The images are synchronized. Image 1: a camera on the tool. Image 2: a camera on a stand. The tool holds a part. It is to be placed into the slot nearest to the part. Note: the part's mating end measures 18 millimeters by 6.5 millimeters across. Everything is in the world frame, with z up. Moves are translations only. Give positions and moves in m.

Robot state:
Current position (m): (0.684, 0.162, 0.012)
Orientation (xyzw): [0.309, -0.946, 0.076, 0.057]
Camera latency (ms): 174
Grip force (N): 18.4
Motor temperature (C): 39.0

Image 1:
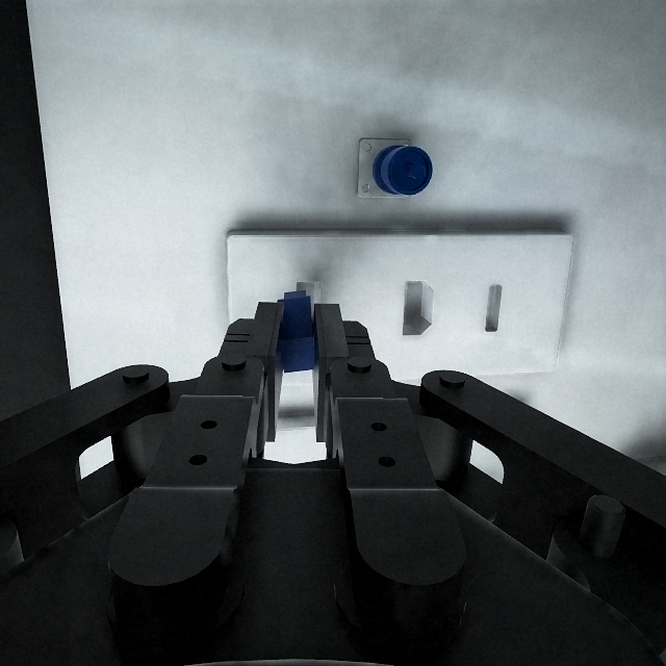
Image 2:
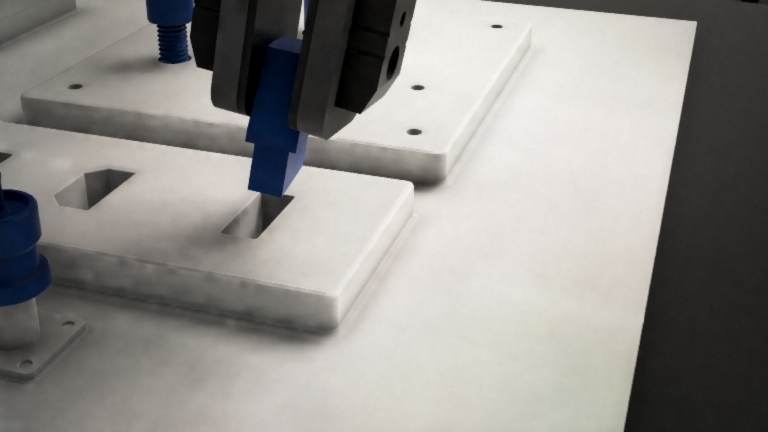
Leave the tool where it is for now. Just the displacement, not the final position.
(0.000, 0.000, 0.000)
